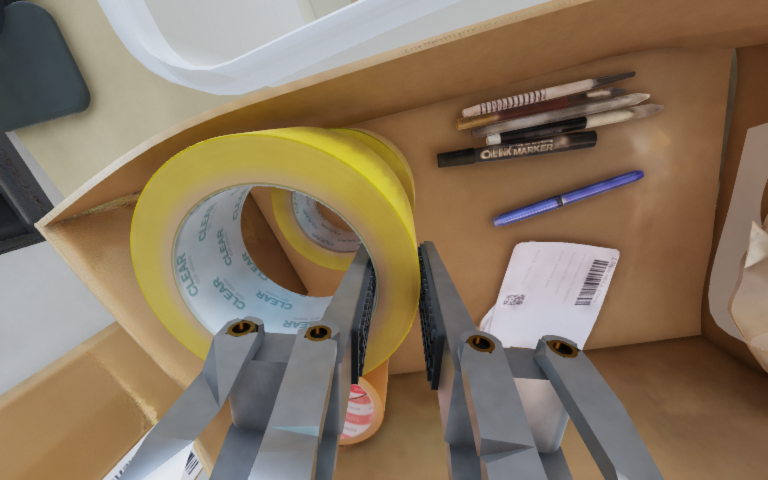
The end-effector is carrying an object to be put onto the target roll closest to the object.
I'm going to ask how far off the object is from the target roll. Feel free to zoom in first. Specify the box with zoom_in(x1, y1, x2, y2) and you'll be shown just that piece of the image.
zoom_in(150, 40, 510, 400)
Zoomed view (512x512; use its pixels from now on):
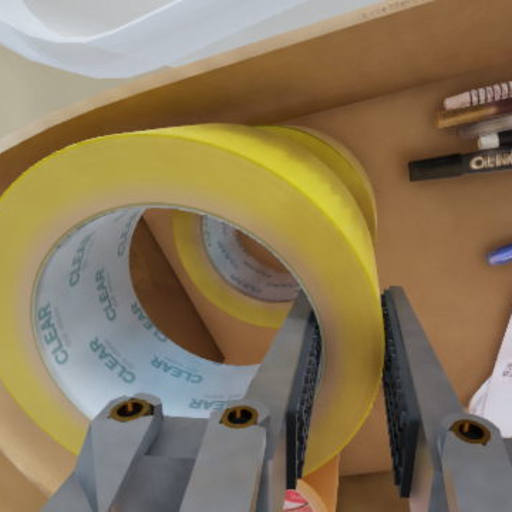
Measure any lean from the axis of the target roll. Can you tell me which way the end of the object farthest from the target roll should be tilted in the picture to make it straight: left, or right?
Left
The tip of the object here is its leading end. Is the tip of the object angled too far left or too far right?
Too far left
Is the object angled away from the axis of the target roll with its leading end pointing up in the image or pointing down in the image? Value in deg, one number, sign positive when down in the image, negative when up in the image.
-3
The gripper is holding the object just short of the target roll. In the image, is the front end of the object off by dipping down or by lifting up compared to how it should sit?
up
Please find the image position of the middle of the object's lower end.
(234, 273)
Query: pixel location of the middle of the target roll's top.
(272, 235)
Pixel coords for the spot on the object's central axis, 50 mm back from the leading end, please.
(192, 332)
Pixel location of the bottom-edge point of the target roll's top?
(277, 329)
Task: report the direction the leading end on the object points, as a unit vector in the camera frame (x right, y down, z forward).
[0.05, -0.39, 0.92]
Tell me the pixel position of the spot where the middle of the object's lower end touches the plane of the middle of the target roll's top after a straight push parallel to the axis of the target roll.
(273, 233)
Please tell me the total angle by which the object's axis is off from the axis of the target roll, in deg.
4°
